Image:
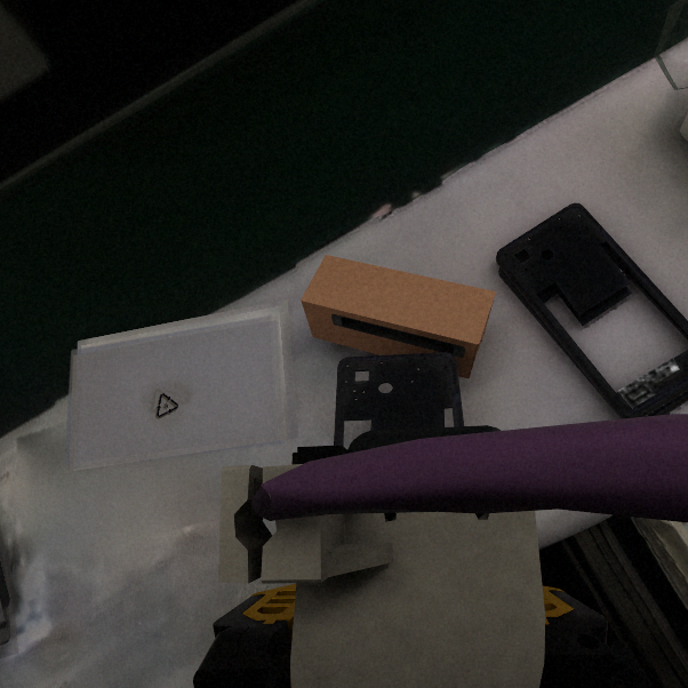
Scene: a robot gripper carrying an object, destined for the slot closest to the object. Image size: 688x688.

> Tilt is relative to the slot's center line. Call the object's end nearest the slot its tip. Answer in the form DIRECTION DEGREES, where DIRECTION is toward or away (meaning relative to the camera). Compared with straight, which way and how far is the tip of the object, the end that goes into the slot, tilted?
away 9
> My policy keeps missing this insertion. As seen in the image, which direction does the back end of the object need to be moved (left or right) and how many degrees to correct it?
Left, 19 degrees
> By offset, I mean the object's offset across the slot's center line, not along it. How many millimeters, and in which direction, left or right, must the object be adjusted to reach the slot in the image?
6 mm, left
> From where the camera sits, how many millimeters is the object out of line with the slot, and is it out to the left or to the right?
6 mm, to the right
